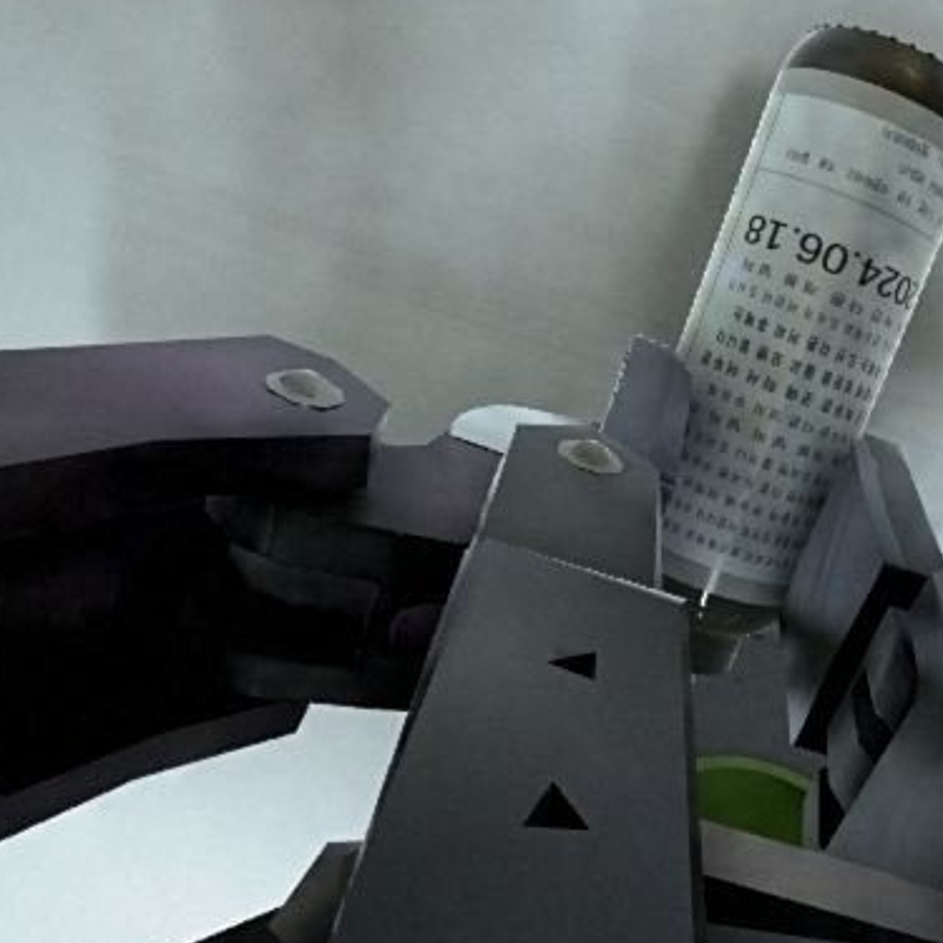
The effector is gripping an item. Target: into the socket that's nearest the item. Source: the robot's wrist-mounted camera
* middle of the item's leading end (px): (671, 643)
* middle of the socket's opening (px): (758, 826)
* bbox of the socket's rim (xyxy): [665, 767, 850, 896]
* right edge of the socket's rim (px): (851, 854)
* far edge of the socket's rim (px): (768, 773)
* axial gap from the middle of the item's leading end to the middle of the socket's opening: 21.2 mm
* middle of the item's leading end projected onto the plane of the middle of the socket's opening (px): (635, 782)
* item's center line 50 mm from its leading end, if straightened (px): (777, 241)
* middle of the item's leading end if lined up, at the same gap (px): (803, 688)
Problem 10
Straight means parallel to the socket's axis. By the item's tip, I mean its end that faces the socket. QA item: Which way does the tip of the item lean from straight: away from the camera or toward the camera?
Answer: The tip leans 8° toward the camera.
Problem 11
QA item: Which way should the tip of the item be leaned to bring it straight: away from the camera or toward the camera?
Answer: The tip should be leaned 8° away from the camera.
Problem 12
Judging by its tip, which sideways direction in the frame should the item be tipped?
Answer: Right
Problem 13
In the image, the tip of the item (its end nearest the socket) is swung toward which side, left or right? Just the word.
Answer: left
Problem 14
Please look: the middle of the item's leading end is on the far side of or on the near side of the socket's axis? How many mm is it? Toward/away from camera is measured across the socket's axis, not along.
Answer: far side, 1.6 mm
